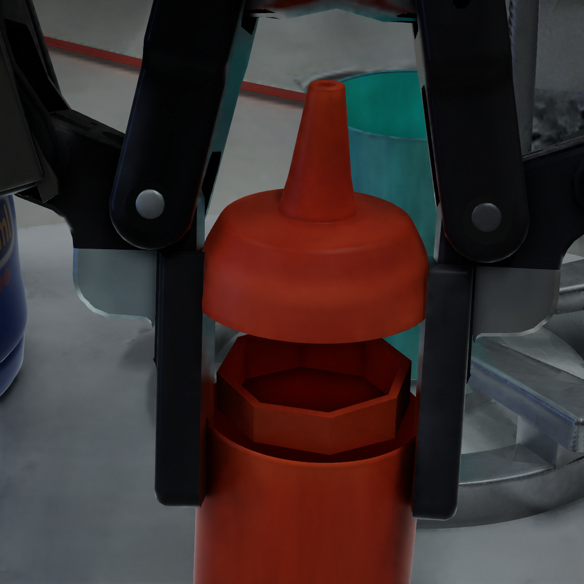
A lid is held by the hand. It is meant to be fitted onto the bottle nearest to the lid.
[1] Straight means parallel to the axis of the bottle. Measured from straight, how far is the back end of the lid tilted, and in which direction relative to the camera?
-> 5°, away from the camera
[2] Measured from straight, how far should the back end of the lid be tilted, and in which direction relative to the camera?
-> 5°, toward the camera
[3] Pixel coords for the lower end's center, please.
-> (313, 298)
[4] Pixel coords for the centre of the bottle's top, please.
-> (315, 366)
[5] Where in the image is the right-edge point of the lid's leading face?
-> (433, 301)
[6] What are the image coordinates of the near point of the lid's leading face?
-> (312, 348)
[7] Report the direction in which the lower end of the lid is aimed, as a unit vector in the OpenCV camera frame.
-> [-0.02, 0.92, 0.38]
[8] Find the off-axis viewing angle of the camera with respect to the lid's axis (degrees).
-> 67
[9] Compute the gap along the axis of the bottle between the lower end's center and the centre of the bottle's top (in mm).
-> 12
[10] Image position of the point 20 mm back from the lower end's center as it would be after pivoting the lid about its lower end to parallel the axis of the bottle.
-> (315, 173)
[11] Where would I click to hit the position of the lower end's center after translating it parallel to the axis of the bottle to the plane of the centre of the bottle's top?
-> (311, 366)
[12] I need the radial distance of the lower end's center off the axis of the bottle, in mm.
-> 1
